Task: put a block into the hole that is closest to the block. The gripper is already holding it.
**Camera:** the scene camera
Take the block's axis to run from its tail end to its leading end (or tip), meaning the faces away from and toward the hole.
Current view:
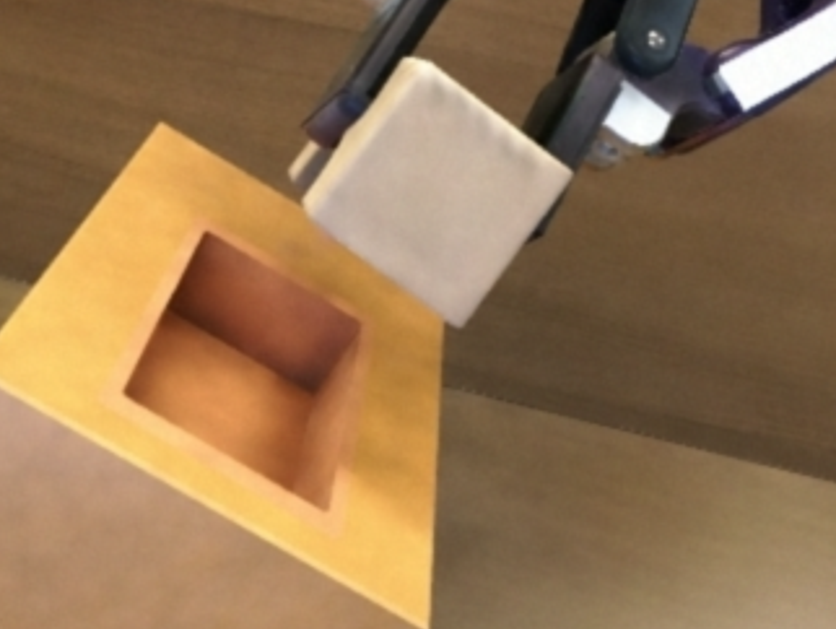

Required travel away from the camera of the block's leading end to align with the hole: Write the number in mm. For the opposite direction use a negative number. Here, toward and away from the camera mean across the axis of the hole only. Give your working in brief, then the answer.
Leading end at [363, 242], hole at [259, 353]
Gap along the axis ≈ 21.7 mm
Pushed straight in, it lands at [296, 344]
Its miss has a component of 28.0 px away from the camera
Scale that way ≈ 2.6 px/mm
Offset = 28.0 / 2.6 = 10.8 mm
Final answer: -10.8
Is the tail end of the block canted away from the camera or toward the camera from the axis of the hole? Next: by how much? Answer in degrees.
16° away
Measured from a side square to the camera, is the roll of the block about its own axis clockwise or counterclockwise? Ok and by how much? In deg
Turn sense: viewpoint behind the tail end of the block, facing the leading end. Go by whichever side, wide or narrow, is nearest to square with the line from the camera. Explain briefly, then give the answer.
Across its leading end, its midline runs from [294, 191] to [431, 293]
Square to the camera, that would run from [294, 190] to [432, 295]
So it's rolled about 10° counterclockwise
Final answer: 10° counterclockwise
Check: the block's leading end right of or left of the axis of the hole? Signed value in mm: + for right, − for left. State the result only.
4.3
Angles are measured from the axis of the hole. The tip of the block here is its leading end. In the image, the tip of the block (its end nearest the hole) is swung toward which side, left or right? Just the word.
left
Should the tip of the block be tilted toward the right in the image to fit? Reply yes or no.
yes
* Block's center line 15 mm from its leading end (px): [416, 171]
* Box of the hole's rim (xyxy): [120, 229, 362, 514]
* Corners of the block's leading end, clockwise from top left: [285, 172], [407, 263], [461, 332], [304, 216]
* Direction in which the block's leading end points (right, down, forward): [-0.60, 0.79, -0.11]
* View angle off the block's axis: 86°
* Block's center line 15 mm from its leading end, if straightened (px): [410, 171]
